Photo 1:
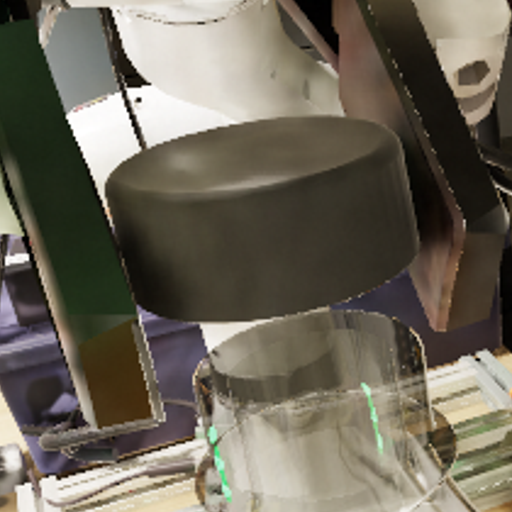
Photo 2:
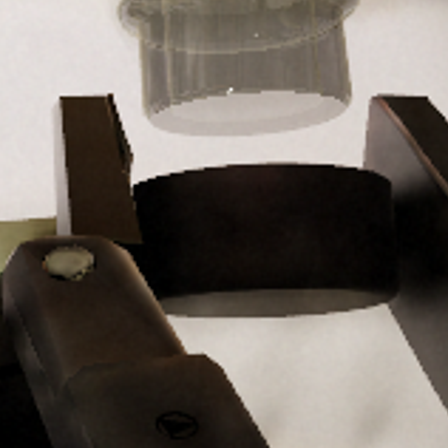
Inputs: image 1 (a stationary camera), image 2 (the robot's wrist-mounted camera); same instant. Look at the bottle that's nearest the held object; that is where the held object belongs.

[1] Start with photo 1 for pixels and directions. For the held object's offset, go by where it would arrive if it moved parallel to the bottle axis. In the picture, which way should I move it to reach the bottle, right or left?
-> right
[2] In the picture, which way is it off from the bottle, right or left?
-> left
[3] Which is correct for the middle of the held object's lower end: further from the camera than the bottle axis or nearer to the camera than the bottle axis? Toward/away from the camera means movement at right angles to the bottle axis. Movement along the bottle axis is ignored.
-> Further
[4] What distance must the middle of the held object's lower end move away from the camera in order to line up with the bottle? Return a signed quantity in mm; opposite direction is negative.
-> -3
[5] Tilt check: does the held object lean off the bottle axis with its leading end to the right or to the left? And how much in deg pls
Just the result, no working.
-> 1° right
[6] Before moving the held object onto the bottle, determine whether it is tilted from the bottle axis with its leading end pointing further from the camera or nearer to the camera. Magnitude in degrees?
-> 0°
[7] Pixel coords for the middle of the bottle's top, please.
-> (306, 352)
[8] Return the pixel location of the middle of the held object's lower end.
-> (280, 265)
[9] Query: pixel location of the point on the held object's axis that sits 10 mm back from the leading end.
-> (259, 176)
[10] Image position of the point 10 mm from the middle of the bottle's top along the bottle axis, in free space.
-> (288, 267)
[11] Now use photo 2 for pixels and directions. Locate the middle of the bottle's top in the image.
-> (246, 117)
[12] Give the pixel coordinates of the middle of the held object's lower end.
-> (255, 189)
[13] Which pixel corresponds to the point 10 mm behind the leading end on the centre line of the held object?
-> (261, 279)
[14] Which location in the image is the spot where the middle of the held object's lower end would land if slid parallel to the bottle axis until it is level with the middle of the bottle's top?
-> (248, 110)
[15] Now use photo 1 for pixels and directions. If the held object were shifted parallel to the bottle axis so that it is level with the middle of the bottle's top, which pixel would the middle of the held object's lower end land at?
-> (296, 342)
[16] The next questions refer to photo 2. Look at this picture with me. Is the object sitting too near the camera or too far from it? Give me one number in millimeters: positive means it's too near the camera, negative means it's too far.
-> +3 mm
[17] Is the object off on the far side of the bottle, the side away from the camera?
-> No
